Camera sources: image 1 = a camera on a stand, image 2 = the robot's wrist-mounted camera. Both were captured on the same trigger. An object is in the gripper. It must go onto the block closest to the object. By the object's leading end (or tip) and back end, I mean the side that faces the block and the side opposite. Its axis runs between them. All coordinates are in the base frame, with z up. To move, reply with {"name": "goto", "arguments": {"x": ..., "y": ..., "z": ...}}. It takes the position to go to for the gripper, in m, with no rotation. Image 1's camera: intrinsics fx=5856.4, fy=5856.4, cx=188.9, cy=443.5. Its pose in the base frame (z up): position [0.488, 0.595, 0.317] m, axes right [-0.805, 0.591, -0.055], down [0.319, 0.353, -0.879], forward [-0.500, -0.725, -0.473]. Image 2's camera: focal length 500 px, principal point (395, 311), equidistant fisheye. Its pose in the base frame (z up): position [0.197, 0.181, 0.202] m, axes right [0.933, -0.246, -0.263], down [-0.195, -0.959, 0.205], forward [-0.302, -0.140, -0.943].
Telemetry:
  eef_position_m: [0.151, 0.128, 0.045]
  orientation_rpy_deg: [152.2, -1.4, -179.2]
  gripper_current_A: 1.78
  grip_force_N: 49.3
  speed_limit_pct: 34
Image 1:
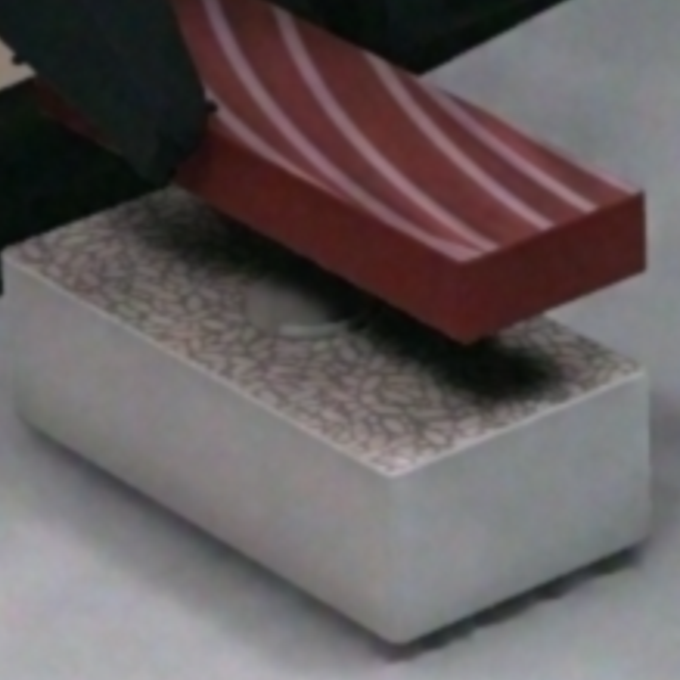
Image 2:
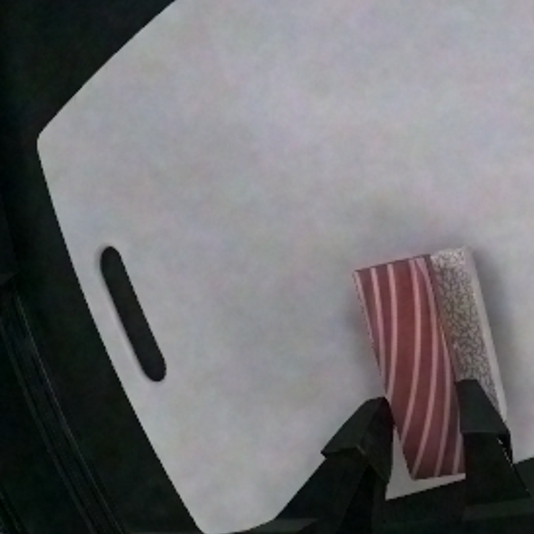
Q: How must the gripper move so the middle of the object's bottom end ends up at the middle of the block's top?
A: {"name": "goto", "arguments": {"x": 0.155, "y": 0.129, "z": 0.033}}

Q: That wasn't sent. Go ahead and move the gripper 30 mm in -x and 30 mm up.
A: {"name": "goto", "arguments": {"x": 0.121, "y": 0.128, "z": 0.075}}
